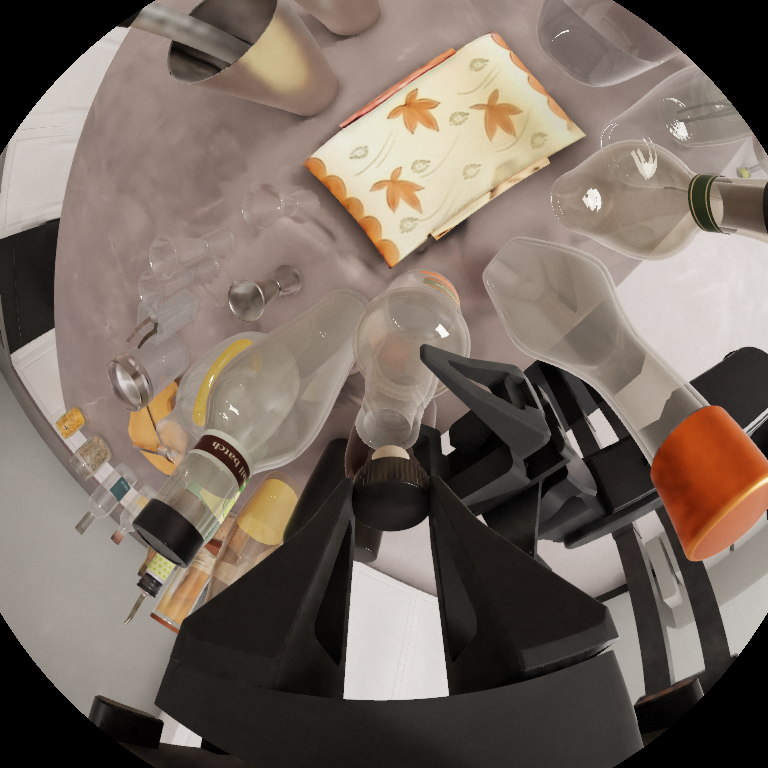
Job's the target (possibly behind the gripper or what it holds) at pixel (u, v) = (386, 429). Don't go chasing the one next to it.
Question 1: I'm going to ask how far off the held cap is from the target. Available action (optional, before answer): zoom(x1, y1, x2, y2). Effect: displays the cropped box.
zoom(310, 360, 460, 510)
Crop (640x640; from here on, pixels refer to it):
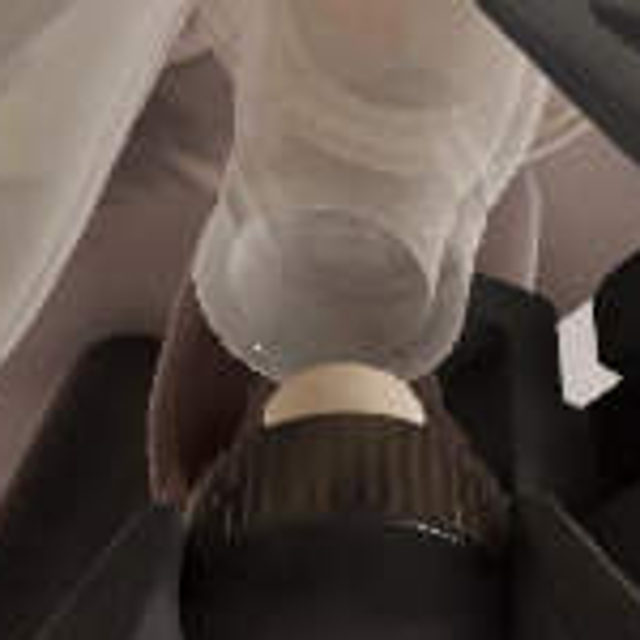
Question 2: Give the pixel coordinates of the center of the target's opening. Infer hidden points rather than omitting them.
(325, 297)
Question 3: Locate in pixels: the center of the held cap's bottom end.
(343, 420)
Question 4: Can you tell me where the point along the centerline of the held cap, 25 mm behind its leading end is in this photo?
(347, 615)
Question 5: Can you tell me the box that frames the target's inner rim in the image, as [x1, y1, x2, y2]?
[223, 209, 430, 376]
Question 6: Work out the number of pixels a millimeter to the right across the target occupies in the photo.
9.3
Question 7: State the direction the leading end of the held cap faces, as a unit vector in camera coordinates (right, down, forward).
[0.00, -0.44, 0.90]
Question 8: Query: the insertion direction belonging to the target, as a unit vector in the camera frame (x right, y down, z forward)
[0.19, -0.50, 0.85]
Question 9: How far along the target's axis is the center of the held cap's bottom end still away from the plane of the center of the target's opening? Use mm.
19.2 mm
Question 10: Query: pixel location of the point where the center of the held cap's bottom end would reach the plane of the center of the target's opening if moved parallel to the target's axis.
(373, 297)
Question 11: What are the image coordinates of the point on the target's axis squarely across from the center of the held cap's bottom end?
(290, 419)
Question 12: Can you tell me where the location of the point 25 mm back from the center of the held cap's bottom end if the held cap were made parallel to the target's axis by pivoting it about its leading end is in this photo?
(291, 624)
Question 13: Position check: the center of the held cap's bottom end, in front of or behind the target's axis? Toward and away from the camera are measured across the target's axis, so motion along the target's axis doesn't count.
in front
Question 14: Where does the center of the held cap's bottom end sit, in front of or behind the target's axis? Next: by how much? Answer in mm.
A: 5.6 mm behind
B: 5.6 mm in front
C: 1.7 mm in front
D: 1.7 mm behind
C
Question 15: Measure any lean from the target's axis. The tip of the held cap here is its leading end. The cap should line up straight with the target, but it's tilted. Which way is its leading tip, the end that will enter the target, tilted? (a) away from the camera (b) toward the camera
a
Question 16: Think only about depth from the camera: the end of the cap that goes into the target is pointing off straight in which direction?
Away from the camera
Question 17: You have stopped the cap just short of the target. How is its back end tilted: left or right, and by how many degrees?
Right, 10°
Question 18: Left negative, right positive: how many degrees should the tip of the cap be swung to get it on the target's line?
10°
